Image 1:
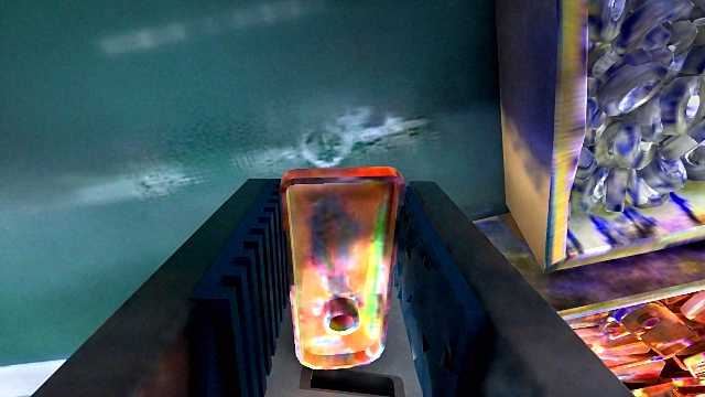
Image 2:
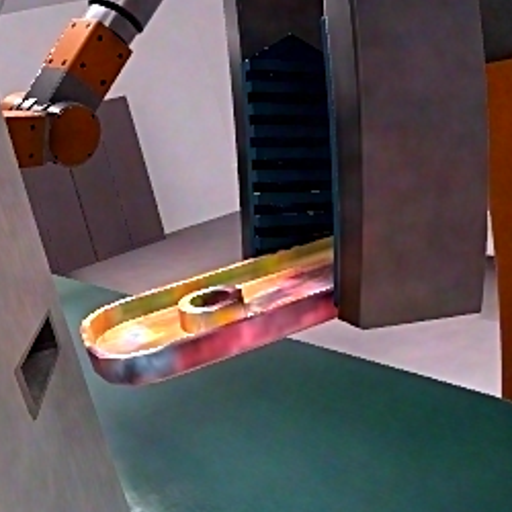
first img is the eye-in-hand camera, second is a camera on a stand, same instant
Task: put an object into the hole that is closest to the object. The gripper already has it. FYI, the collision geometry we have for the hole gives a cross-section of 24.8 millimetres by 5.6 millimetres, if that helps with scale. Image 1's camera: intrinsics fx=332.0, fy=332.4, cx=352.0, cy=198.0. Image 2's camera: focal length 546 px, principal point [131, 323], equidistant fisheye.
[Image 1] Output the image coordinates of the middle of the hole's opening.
[353, 382]
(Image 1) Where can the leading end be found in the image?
[340, 360]
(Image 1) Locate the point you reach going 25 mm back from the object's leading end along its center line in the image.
[341, 302]
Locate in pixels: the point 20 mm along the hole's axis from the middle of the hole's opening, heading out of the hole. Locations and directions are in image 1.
[368, 341]
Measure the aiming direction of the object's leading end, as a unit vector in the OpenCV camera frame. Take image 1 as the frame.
[-0.03, 0.84, 0.54]
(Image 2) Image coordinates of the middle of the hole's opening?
[42, 356]
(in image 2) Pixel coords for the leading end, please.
[88, 354]
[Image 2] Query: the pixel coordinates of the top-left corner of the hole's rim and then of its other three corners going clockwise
[48, 315], [58, 348], [36, 410], [20, 367]
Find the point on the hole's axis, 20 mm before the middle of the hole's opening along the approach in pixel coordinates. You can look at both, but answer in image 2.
[181, 318]
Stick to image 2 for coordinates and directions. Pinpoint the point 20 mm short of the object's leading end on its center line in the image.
[212, 312]
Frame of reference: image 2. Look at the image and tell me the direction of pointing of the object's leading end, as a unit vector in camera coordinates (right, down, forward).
[-0.94, 0.31, -0.11]
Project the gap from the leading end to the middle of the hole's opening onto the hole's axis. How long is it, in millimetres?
5 mm
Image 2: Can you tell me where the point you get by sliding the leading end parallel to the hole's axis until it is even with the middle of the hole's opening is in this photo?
[53, 363]
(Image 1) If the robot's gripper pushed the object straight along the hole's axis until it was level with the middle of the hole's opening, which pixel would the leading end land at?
[336, 370]
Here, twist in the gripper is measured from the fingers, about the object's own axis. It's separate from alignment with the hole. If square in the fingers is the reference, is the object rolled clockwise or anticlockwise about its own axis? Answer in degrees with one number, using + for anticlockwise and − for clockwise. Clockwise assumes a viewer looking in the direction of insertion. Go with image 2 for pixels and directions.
5
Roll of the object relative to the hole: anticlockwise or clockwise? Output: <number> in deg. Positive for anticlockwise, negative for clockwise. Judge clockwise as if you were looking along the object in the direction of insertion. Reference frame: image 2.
6
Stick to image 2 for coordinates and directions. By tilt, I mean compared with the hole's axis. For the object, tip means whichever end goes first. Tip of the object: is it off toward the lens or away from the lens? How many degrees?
Toward the lens, 10°
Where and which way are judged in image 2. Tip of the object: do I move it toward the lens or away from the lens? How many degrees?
Away from the lens, 10°
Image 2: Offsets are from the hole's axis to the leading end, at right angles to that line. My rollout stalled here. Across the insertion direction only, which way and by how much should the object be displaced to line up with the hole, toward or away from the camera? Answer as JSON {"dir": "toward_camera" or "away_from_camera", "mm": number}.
{"dir": "toward_camera", "mm": 6}
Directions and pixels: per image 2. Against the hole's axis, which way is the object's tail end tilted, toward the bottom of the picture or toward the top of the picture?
Up
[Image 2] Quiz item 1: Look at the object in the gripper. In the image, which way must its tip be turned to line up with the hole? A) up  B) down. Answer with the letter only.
A
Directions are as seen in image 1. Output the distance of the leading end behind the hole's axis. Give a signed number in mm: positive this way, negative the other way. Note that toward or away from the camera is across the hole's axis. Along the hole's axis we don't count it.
1
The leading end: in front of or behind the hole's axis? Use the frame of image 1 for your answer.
Behind
